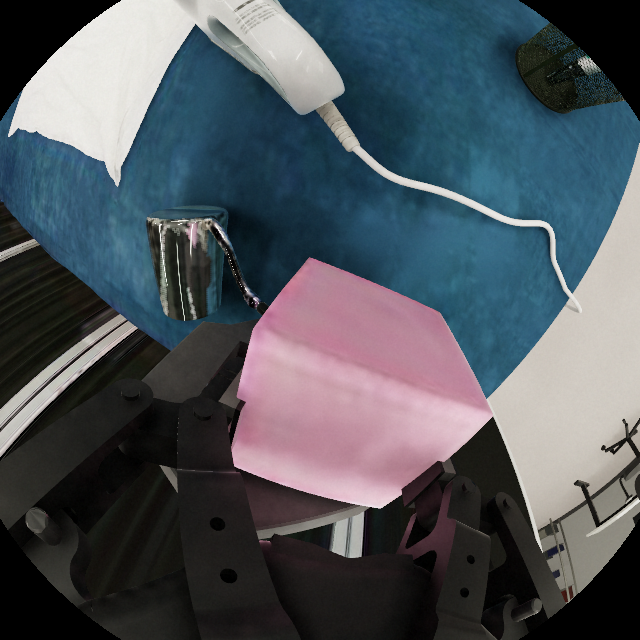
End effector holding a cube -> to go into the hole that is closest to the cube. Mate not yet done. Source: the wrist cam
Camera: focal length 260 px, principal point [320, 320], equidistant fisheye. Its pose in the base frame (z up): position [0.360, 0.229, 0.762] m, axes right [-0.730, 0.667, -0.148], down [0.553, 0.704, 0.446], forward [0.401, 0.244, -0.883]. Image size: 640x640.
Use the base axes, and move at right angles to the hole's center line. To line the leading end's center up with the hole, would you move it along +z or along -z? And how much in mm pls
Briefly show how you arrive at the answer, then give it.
Move right ≈ -26.8 mm, along [-0.45, 0.88, 0.13]
Move to the far side ≈ 9.2 mm, along [-0.06, 0.11, -0.99]
z: -26.8 × 0.13 + 9.2 × -0.99 = -12.6 mm
Answer: -z, 12.6 mm
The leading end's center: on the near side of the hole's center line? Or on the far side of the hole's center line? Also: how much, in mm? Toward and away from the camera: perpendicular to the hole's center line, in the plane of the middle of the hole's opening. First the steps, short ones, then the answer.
Leading end at [317, 431], hole at [275, 399]
Gap along the axis ≈ 2.7 mm
Pushed straight in, it lands at [316, 434]
Its miss has a component of 13.4 px to the near side
Scale that way ≈ 1.46 px/mm
Offset = 13.4 / 1.46 = 9.2 mm
Answer: near side, 9.2 mm
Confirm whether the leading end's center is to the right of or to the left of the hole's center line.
right
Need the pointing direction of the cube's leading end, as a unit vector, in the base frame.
[0.89, 0.46, -0.01]
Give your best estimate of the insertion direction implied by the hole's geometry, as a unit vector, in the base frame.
[0.89, 0.45, 0.00]
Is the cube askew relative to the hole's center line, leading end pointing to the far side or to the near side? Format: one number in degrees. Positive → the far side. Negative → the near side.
0
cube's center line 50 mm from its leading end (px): [363, 357]
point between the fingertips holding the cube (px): [338, 404]
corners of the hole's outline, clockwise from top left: [240, 340], [342, 382], [328, 477], [182, 418]
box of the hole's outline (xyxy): [182, 340, 342, 477]
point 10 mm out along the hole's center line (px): [280, 387]
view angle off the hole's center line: 42°
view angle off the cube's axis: 40°
